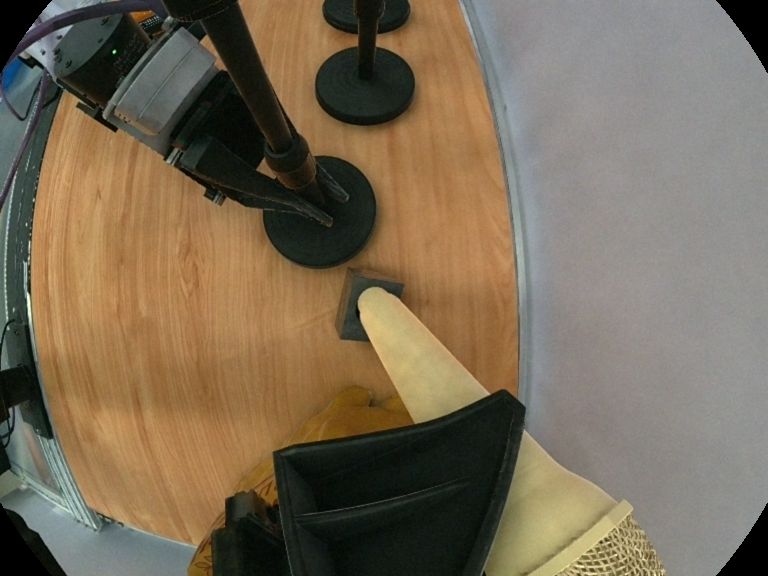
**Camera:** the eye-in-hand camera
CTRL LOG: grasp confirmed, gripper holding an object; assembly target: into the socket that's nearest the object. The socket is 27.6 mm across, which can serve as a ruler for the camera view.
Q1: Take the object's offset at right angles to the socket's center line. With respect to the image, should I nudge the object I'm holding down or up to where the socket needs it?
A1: down
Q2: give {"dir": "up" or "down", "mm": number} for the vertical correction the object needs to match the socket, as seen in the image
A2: {"dir": "down", "mm": 8.2}
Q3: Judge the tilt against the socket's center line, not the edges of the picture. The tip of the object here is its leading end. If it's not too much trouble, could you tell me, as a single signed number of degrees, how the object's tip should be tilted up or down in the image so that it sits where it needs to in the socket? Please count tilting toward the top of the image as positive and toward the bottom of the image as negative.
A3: -2°
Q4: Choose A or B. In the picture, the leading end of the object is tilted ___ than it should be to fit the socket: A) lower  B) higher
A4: B
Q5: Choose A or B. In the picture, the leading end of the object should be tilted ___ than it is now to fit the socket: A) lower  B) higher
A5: A
